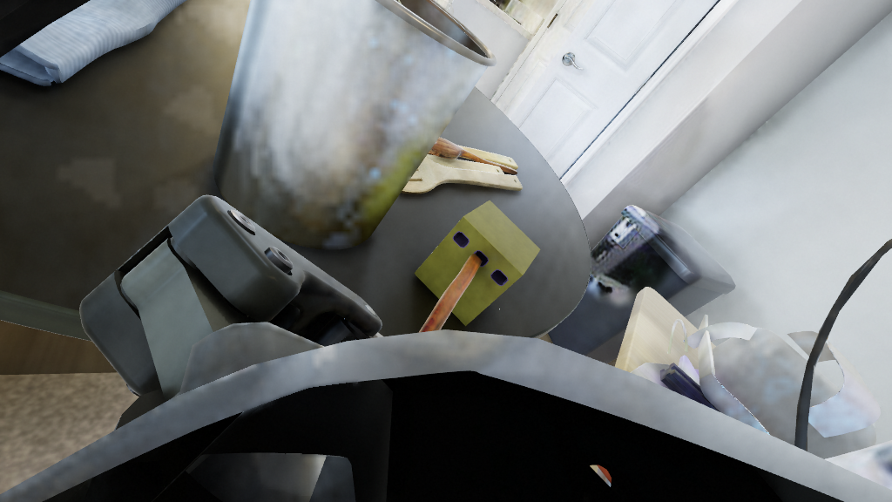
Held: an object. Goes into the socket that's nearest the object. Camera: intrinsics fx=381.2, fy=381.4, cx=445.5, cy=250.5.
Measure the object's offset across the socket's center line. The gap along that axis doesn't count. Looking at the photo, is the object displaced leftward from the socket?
Yes

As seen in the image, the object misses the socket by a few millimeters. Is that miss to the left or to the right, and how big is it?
To the left, 3 mm

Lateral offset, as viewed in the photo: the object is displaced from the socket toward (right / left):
Left

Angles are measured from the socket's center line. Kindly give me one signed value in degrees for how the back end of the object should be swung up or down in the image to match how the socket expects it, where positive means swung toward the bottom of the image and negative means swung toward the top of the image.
-2°

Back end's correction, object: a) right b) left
b
